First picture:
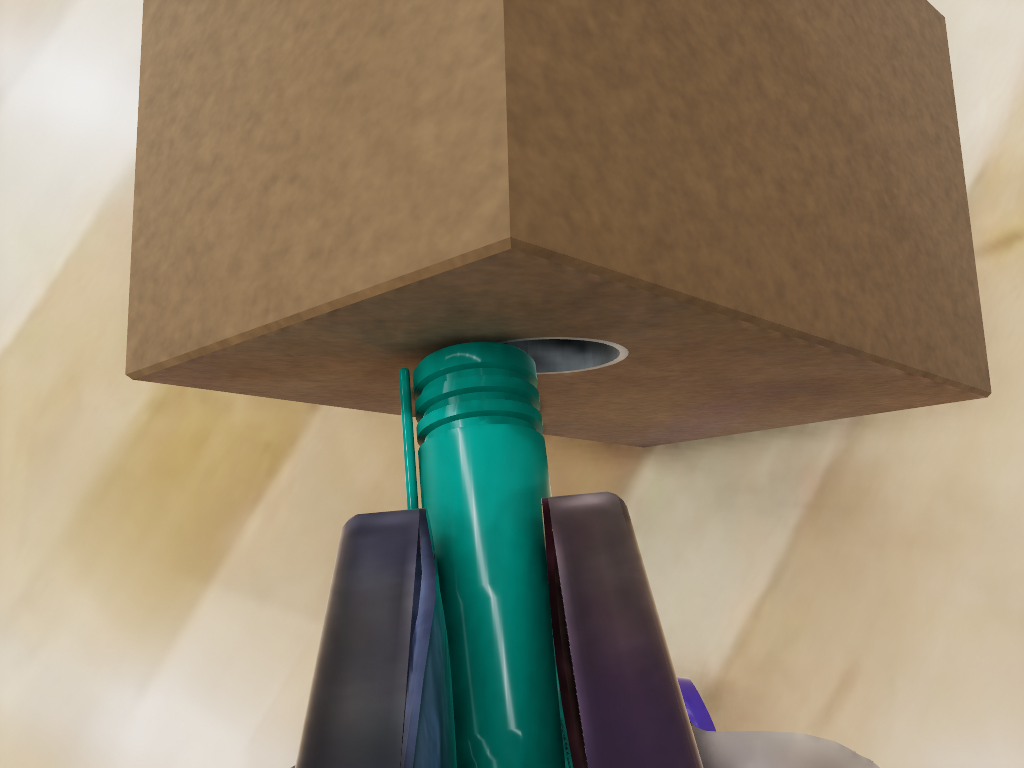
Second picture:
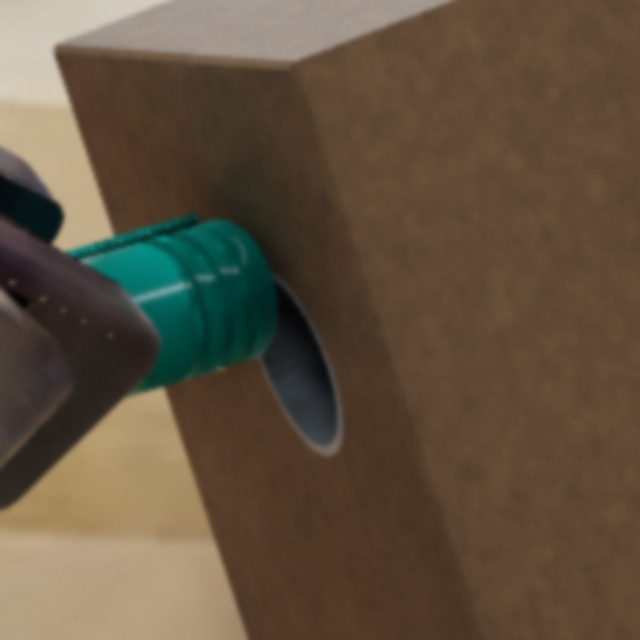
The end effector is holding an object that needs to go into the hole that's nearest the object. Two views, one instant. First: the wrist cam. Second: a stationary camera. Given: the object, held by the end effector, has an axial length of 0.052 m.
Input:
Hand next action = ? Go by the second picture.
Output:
Swing the object's tail end 3° down in the image and 13° away from the camera, pivoting on its leading end. Move the object 7.2 mm down in the image and 1.6 mm towards the camera. Then guide it straight in.
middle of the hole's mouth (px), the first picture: [534, 357]
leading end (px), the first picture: [466, 368]
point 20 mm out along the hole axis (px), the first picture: [541, 558]
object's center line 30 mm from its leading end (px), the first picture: [499, 683]
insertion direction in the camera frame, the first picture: [-0.03, -0.98, 0.20]
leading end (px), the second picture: [234, 281]
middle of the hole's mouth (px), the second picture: [288, 352]
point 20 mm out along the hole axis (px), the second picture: [74, 438]
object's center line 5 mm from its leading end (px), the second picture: [185, 296]
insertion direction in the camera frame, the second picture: [0.90, -0.36, 0.26]
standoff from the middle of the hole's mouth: 1.6 mm
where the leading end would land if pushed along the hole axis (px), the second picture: [250, 274]
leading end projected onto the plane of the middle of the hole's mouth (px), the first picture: [465, 352]
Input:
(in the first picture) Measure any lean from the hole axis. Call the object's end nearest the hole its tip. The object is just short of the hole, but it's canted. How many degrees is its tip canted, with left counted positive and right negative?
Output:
+5°
